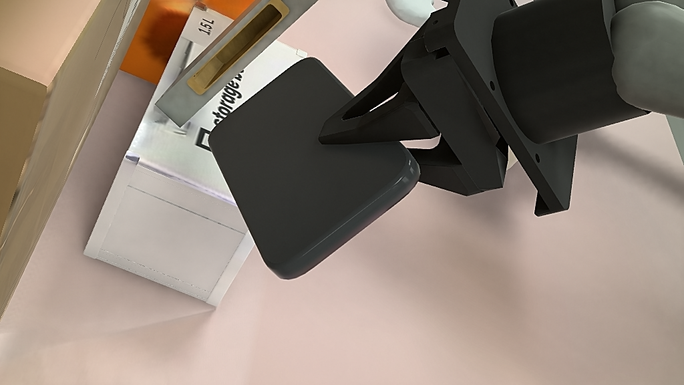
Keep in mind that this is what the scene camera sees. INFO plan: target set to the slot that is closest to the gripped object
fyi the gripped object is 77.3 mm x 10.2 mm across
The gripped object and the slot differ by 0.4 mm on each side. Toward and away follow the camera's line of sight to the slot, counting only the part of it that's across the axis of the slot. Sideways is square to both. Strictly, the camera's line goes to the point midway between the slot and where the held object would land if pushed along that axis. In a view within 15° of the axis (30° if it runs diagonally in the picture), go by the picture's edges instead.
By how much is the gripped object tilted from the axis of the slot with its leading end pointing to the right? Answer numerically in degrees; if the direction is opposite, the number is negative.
-20
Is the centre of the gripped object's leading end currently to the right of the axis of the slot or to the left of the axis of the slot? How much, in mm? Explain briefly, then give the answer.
Leading end at [260, 98], slot at [236, 48]
Gap along the axis ≈ 43.5 mm
Pushed straight in, it lands at [283, 64]
Its miss has a component of 47.6 px to the right
Scale that way ≈ 1.66 px/mm
Offset = 47.6 / 1.66 = 28.7 mm
=> Right, 28.7 mm
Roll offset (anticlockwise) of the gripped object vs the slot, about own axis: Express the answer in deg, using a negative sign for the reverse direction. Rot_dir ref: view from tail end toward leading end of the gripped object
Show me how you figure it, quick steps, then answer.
Across its leading end, its midline runs from [219, 130] to [302, 65]
Matched to the slot, that would run from [226, 137] to [295, 57]
So it's rolled about 12° clockwise
=> -12
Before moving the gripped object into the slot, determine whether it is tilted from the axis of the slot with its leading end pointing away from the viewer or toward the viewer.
Away
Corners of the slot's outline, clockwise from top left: [191, 78], [270, 2], [283, 16], [204, 90]
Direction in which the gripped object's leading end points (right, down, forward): [-0.30, -0.41, 0.86]
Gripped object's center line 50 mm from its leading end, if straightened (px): [231, 142]
